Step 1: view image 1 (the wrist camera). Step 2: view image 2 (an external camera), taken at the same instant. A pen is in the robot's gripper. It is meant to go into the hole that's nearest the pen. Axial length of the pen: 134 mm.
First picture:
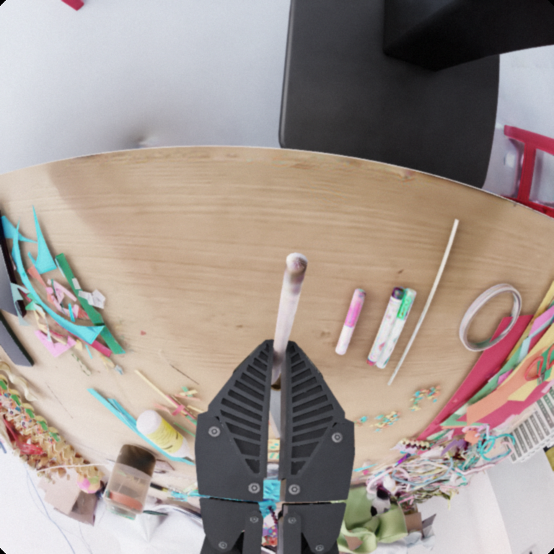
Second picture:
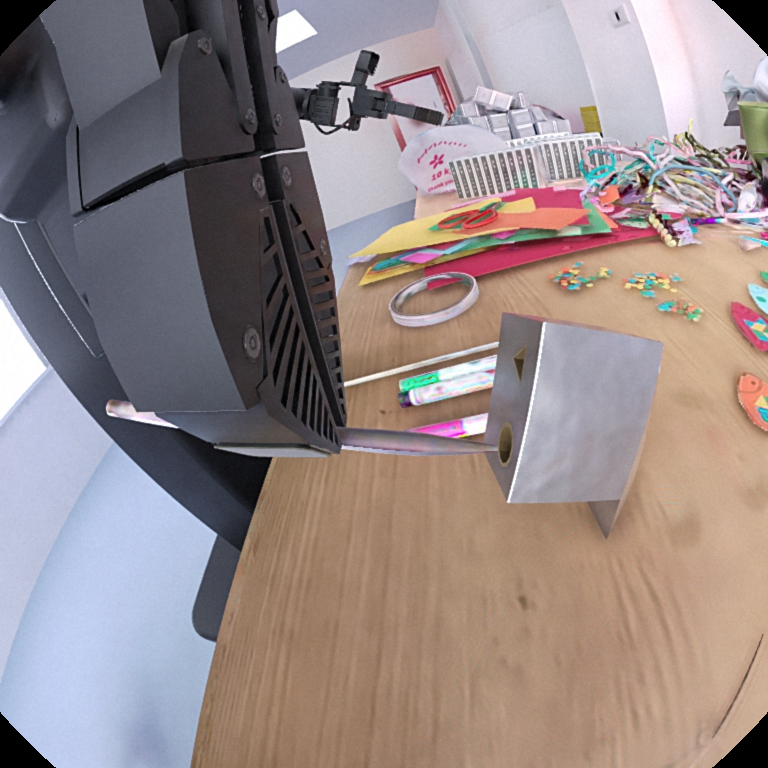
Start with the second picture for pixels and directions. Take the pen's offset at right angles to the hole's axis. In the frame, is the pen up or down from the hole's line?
It's down from the line in the frame.

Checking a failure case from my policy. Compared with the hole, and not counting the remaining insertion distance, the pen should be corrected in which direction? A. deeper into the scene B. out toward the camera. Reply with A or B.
A

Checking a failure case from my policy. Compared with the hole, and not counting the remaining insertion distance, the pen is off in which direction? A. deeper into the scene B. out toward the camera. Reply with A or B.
B

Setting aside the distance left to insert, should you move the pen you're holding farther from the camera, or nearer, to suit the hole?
Farther
